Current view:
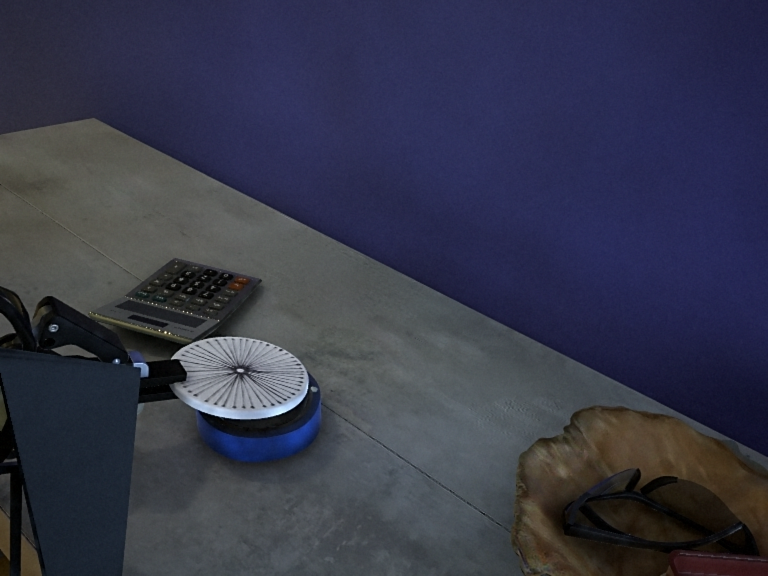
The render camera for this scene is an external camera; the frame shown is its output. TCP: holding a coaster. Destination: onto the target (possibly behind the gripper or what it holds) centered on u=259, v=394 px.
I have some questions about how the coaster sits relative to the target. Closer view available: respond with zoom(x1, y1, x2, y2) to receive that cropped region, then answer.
zoom(50, 240, 360, 550)
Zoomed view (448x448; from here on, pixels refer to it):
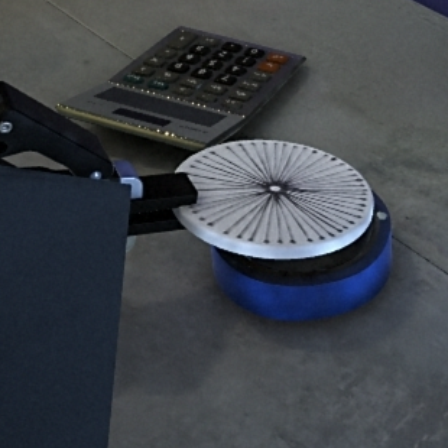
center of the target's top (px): [303, 223]
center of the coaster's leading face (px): [273, 201]
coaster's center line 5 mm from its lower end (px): [274, 192]
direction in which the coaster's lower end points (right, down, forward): [-0.21, 0.90, 0.39]
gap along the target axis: 18.6 mm
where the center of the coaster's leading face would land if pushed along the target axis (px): [273, 227]
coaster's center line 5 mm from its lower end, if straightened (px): [273, 193]
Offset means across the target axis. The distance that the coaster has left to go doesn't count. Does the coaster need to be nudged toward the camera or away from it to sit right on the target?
Away from it
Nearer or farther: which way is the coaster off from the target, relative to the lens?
Nearer
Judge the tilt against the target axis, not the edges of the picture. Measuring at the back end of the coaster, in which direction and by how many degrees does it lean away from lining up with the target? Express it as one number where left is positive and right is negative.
-7.1°
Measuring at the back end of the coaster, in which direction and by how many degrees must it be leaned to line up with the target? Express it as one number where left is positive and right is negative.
+7.1°
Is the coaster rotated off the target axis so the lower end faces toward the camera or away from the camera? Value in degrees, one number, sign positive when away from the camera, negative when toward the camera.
-7.3
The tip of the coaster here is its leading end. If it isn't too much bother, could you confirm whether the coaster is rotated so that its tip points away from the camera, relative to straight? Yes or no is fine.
No
